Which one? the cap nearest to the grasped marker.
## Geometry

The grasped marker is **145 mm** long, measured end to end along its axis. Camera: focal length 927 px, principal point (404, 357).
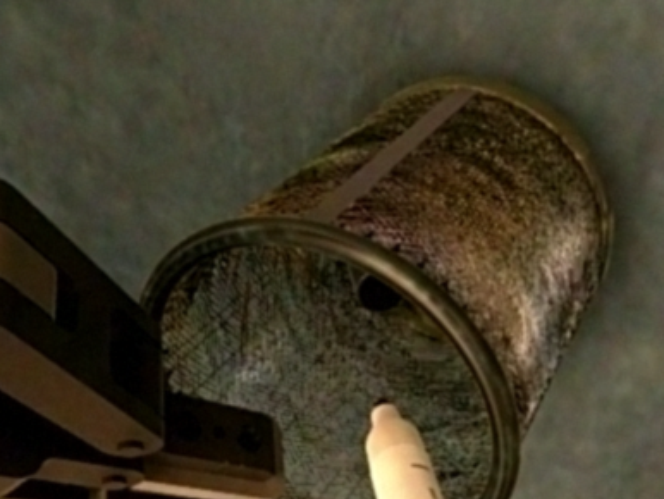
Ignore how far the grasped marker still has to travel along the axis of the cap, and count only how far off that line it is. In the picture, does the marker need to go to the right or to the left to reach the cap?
It needs to go to the right.

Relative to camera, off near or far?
Far

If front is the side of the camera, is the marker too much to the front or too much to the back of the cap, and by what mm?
Too much to the back, 9 mm.

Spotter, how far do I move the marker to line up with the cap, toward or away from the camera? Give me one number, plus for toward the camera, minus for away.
+9 mm
